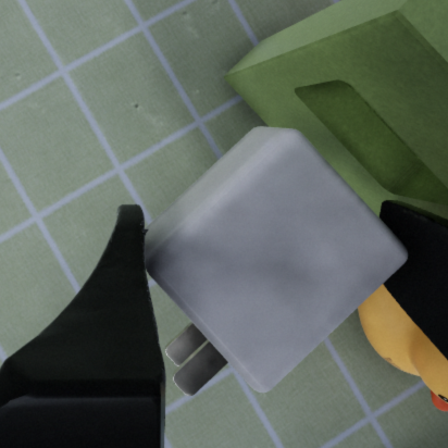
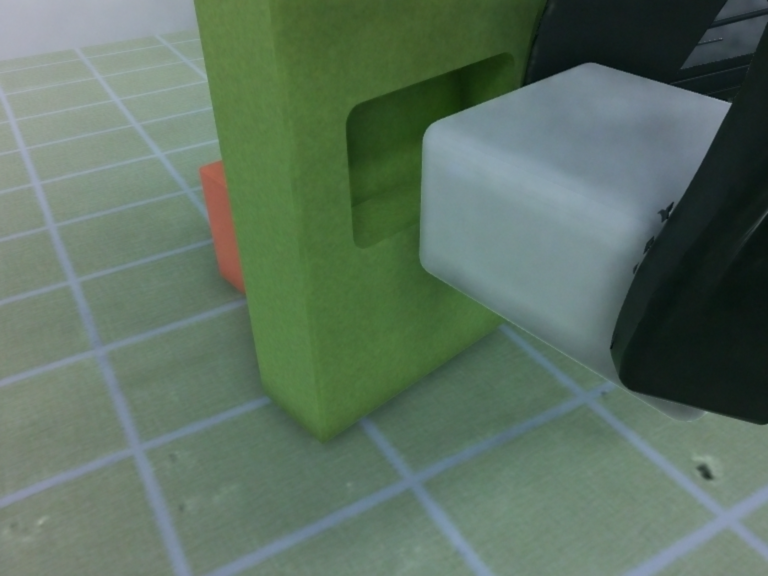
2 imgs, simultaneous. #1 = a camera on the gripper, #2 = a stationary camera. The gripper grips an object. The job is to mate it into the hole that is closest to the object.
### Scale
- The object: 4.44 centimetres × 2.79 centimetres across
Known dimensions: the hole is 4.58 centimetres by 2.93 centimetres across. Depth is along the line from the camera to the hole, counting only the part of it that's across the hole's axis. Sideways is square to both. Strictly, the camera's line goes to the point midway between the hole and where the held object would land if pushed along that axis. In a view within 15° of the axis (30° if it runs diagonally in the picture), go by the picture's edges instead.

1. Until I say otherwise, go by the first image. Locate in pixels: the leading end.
(329, 180)
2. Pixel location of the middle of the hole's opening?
(368, 142)
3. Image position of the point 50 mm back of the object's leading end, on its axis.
(197, 304)
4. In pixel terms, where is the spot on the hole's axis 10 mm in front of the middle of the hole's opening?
(344, 166)
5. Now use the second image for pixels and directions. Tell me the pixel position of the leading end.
(500, 159)
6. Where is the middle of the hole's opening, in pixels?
(437, 148)
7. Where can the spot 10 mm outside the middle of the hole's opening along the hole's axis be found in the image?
(475, 163)
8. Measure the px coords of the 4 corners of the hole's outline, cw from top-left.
(344, 108), (515, 48), (506, 178), (354, 254)
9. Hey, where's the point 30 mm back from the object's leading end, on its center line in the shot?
(649, 223)
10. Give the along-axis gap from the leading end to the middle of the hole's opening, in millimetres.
17 mm
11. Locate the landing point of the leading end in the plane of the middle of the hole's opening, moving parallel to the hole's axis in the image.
(431, 133)
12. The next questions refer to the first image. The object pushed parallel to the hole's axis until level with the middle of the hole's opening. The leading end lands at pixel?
(372, 138)
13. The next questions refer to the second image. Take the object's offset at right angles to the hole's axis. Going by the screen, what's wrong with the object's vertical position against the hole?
It's high
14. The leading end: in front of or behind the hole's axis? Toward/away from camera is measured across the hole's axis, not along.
in front
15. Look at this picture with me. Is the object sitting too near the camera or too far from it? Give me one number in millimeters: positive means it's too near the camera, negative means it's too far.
+3 mm
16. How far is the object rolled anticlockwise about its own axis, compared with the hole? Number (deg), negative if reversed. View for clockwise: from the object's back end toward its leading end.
0
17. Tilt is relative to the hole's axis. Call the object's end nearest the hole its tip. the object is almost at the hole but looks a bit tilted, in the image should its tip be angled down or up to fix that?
its tip should be angled down.
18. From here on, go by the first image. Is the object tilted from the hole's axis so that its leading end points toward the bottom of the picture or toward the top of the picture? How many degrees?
down, 2 degrees
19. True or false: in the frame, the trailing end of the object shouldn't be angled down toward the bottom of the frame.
False
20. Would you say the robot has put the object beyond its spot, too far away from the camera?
No
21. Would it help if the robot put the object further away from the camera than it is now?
Yes
